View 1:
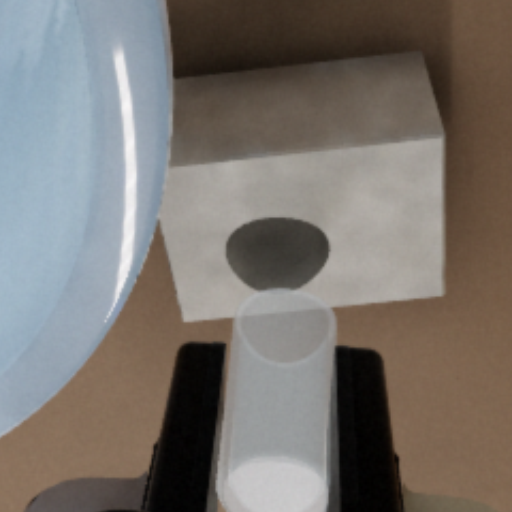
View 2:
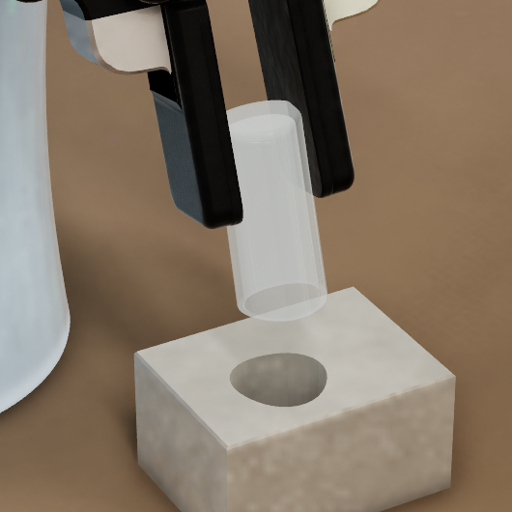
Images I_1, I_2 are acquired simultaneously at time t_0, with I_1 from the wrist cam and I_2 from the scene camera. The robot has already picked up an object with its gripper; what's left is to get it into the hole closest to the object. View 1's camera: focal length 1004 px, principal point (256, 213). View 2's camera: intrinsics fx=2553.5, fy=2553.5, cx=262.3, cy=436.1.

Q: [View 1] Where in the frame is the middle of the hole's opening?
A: (277, 255)
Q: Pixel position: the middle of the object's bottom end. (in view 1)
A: (284, 327)
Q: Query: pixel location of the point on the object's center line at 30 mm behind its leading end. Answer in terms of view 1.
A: (276, 473)
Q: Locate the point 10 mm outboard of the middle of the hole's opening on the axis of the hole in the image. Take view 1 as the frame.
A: (279, 297)
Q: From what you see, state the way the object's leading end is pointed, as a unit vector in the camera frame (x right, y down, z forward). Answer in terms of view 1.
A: [0.06, -0.53, 0.85]
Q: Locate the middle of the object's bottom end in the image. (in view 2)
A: (284, 301)
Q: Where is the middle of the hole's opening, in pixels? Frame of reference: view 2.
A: (280, 378)
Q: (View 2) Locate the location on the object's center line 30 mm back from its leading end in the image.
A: (261, 139)
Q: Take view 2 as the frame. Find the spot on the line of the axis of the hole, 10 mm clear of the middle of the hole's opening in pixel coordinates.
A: (280, 330)
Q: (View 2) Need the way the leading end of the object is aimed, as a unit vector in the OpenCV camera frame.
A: [0.13, 0.87, 0.48]
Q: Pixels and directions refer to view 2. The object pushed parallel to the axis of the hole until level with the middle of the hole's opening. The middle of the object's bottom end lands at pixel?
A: (284, 379)
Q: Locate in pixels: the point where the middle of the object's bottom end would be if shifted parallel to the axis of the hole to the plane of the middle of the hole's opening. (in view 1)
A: (280, 256)
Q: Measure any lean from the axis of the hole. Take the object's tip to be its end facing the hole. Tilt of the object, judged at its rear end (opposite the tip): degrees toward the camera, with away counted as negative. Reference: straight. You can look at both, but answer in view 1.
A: 8°
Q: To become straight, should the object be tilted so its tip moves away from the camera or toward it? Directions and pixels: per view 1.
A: It should be tilted so its tip moves toward the camera.
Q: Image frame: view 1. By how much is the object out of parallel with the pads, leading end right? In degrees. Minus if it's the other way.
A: 0
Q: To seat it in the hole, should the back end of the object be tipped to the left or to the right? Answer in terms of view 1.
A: right
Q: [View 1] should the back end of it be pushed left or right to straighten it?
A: right
